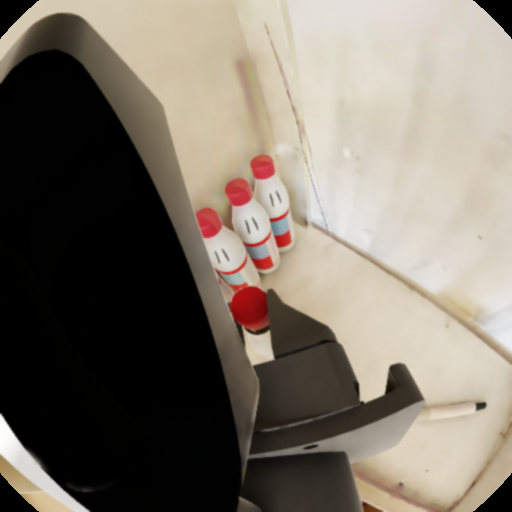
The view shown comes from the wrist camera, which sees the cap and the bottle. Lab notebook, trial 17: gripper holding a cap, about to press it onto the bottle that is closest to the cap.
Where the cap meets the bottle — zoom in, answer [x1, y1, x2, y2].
[210, 270, 310, 370]
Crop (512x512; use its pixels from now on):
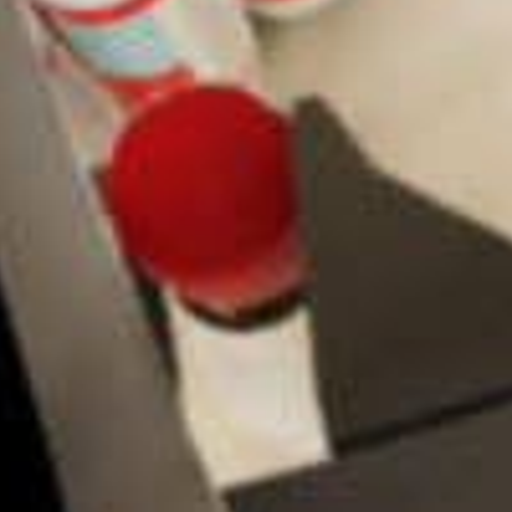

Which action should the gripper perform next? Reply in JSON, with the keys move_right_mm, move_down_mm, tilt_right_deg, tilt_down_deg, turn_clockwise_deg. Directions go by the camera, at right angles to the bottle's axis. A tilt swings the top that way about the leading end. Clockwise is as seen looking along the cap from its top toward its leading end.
{"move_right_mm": 1.0, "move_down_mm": 4.6, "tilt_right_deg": 3, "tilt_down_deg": 0, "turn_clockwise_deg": 0}

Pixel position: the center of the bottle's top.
(245, 249)

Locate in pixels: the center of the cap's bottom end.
(232, 208)

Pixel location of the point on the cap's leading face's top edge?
(232, 114)

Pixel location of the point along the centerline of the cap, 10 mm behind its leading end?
(208, 186)

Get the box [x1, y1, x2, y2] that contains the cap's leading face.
[136, 114, 332, 308]

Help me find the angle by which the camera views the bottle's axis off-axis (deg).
19°

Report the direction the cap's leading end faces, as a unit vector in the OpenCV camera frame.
[0.28, 0.47, 0.84]

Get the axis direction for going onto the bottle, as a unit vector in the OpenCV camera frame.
[0.22, 0.49, 0.84]

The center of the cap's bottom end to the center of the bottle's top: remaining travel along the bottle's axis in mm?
3 mm

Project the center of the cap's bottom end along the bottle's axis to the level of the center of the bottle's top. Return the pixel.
(237, 215)

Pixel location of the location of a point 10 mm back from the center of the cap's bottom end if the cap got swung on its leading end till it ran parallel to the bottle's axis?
(213, 185)
